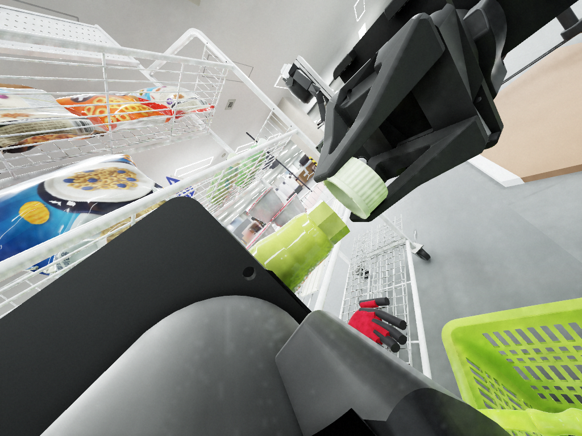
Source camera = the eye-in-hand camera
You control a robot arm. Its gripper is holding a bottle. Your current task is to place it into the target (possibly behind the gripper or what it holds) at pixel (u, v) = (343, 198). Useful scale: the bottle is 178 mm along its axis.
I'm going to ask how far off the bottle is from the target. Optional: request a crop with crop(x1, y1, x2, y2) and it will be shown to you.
crop(230, 140, 390, 300)
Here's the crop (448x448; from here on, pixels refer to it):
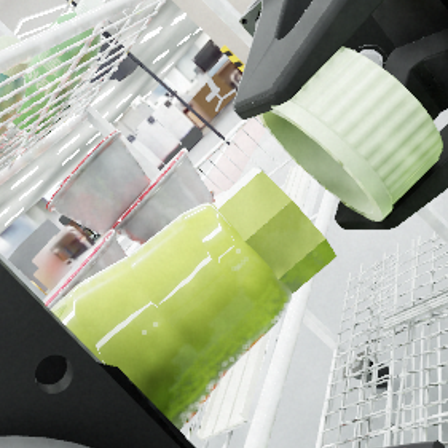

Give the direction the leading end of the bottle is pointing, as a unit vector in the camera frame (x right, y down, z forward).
[0.74, -0.67, -0.10]

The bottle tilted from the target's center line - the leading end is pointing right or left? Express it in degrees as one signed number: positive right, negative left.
4

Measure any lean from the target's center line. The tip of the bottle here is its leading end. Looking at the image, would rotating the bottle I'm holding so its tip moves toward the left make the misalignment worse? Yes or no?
No

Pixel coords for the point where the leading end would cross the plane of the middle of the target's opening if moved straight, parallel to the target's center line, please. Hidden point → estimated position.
(320, 183)

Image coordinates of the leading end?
(294, 210)

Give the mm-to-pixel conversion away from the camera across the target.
1.0

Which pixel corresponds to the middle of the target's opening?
(316, 162)

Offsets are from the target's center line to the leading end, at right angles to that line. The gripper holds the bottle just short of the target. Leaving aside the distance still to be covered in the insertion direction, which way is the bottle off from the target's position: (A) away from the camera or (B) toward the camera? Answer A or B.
A

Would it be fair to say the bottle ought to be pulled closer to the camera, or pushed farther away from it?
pulled

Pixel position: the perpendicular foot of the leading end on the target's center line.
(286, 193)

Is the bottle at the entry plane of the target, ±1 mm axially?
no
